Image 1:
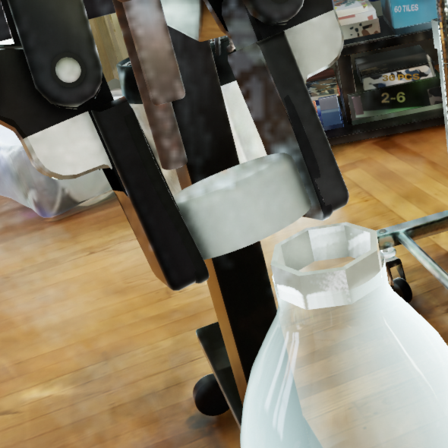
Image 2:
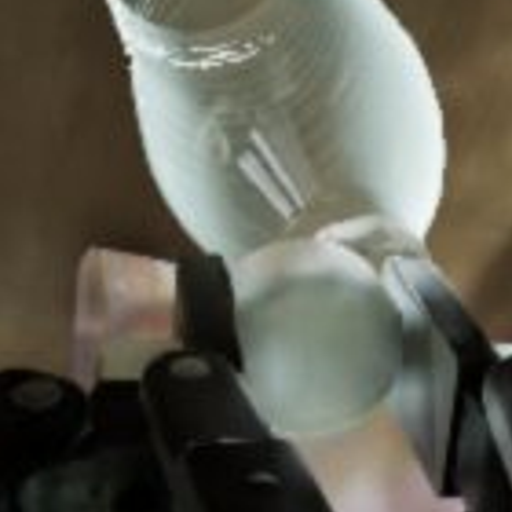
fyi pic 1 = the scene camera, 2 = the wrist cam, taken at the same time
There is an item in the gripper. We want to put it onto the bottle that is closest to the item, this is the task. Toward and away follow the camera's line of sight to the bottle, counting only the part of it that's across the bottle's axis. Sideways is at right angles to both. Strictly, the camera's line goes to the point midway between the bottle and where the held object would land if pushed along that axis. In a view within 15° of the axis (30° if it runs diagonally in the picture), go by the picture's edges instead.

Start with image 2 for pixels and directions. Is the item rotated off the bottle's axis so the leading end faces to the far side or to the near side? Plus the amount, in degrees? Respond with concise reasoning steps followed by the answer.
If it were straight, the item would be seen about 43° from end-on
It's seen about 28° from end-on
Its back end leans 43 - 28 = 15° to the near side, so its leading end points to the far side
Answer: 15 degrees to the far side
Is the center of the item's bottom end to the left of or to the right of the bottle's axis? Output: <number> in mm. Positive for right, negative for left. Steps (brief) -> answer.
Leading end at [298, 322], bottle at [370, 299]
Gap along the axis ≈ 8.8 mm
Pushed straight on, it lands at [286, 288]
Its miss has a component of 73.5 px left
Scale that way ≈ 5.94 px/mm
Offset = 73.5 / 5.94 = 12.4 mm
Answer: -12.4
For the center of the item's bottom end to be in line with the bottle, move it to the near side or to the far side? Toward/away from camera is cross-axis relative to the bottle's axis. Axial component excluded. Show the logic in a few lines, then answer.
Image 2: leading end at [298, 322], bottle at [370, 299]
Image 1: leading end at [246, 230], bottle at [324, 247]
Let g be the gap along the axis, d the offset away from image 2's camera, and s the offset to the right in image 2
s ≈ -12.4 mm
In image 2 it looks -1.3 mm out along the axis: 0.68 g + 0.73 d + 0.04 s = -1.3
In image 1 it looks 6.7 mm out along the axis: 0.9 g - 0.3 d + 0.32 s = 6.7
Solving: g = 8.8 mm, d = -9.3 mm
Answer: Far side
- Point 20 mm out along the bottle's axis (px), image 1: [306, 161]
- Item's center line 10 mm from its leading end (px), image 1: [227, 186]
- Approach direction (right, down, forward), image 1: [0.19, 0.88, 0.43]
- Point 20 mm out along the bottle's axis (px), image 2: [407, 379]
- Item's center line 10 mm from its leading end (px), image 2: [309, 350]
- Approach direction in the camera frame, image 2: [-0.09, -0.59, 0.80]
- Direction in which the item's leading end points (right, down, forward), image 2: [0.00, -0.38, 0.93]
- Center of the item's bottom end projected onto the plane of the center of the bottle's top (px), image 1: [255, 267]
